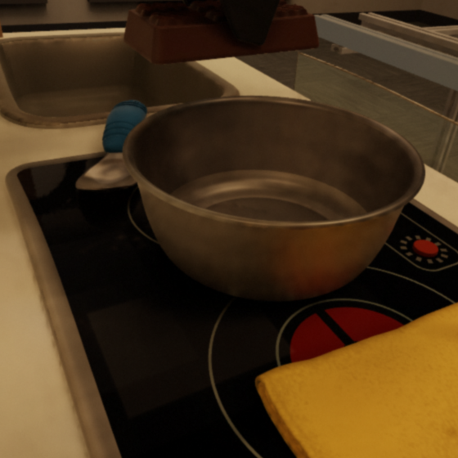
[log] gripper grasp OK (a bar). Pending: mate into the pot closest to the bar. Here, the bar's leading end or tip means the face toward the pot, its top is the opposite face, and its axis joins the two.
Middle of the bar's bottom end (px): (223, 44)
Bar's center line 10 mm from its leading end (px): (224, 17)
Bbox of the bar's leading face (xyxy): [121, 28, 321, 65]
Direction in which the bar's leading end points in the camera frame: [-0.05, 0.81, 0.58]
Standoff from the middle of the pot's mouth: 33.2 mm
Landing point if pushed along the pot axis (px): (220, 124)
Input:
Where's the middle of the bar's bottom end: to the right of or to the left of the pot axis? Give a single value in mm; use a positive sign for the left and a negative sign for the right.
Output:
23.1
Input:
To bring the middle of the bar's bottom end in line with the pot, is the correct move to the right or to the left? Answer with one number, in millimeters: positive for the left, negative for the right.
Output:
-23.1
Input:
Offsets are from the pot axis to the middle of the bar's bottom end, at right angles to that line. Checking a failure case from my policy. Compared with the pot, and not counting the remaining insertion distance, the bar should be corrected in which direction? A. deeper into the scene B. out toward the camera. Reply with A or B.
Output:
B
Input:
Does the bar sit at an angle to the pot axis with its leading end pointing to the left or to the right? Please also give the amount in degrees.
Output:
Right, 1°
